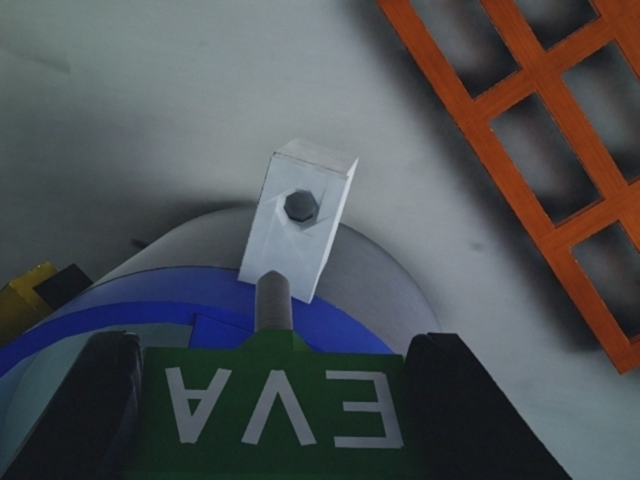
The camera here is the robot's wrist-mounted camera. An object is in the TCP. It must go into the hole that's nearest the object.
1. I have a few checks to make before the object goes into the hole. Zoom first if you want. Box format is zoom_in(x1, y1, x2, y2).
zoom_in(140, 150, 410, 420)
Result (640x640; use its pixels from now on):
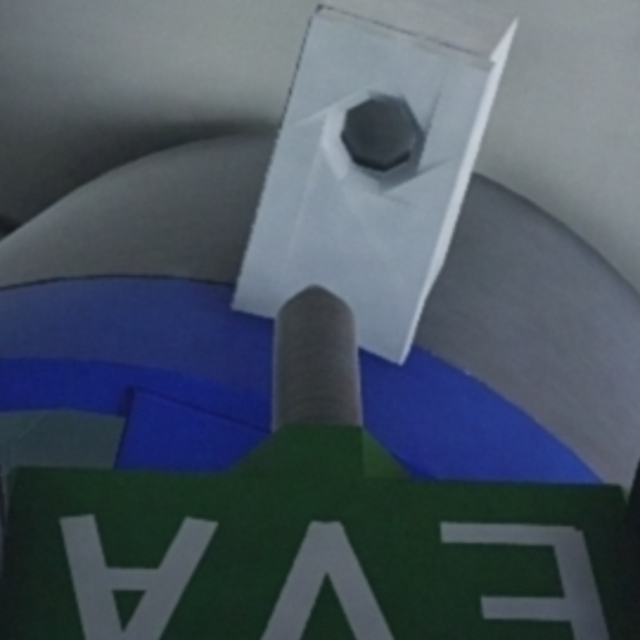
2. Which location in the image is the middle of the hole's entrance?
(371, 142)
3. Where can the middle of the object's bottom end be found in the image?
(314, 295)
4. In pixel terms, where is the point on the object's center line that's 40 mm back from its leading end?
(320, 633)
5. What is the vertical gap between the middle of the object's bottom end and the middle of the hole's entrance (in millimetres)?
35.2 mm
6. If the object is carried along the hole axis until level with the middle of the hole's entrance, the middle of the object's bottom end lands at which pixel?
(389, 188)
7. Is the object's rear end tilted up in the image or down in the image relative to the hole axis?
down
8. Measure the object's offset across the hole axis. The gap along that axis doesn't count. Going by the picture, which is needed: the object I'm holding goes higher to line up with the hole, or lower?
higher
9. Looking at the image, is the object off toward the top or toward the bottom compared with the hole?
It's off toward the bottom of the image.
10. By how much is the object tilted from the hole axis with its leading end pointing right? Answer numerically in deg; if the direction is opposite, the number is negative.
-12
